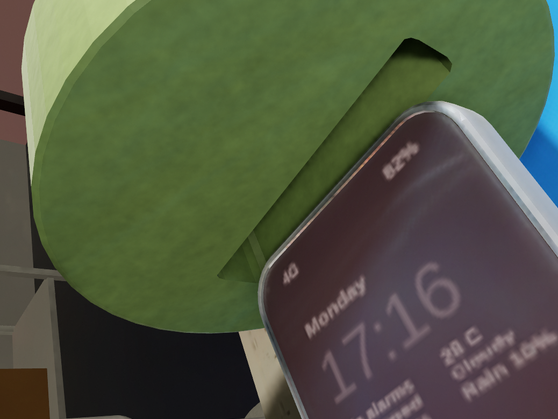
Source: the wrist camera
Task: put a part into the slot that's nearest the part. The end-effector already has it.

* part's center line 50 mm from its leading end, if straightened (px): [448, 377]
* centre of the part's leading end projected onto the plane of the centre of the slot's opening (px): [334, 178]
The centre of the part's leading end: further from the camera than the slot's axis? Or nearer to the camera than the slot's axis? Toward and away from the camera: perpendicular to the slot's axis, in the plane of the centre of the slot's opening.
further
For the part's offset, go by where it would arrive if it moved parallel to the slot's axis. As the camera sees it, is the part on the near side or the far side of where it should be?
the far side
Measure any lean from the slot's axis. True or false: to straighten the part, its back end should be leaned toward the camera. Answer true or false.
true
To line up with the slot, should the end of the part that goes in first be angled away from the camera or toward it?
away
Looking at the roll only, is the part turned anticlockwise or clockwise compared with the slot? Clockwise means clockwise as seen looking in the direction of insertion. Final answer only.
anticlockwise
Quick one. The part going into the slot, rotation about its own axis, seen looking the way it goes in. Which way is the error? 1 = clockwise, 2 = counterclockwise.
2
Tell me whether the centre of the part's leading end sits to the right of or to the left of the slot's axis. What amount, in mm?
right, 2 mm
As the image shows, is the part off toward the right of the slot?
Yes
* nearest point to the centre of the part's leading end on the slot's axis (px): [335, 192]
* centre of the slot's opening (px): [327, 178]
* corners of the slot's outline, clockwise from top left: [408, 33], [457, 63], [268, 284], [214, 278]
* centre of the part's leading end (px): [342, 192]
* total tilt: 8 degrees
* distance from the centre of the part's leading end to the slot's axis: 2 mm
